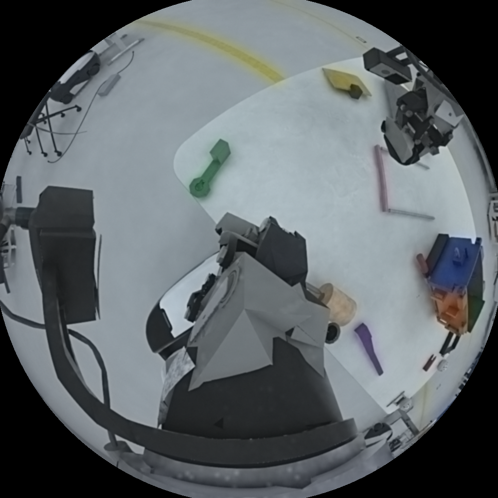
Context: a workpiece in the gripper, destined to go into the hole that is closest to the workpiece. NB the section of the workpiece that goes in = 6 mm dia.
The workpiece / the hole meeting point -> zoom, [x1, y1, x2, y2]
[260, 240, 360, 340]
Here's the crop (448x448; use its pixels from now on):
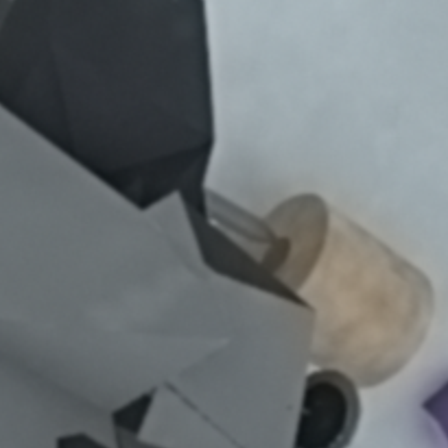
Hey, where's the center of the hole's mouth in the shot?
[275, 256]
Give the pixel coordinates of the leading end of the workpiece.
[275, 241]
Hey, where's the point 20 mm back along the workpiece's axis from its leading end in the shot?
[216, 207]
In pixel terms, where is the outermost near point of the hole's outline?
[284, 262]
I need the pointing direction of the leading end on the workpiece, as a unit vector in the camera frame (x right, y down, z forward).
[0.85, 0.50, 0.16]
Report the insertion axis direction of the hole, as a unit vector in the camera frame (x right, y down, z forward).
[0.83, 0.55, 0.05]
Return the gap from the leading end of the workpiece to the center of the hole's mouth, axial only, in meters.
0.0033 m
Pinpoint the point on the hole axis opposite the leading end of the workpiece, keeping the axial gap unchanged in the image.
[265, 249]
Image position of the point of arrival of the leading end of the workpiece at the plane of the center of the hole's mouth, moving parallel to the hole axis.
[285, 247]
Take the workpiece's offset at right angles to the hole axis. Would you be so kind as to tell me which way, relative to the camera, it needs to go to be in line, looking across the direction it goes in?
Away from the camera
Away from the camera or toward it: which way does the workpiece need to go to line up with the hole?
away
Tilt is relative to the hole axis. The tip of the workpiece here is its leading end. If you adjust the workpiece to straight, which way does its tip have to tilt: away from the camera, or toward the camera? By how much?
Toward the camera, 7 degrees
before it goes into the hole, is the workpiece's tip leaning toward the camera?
no
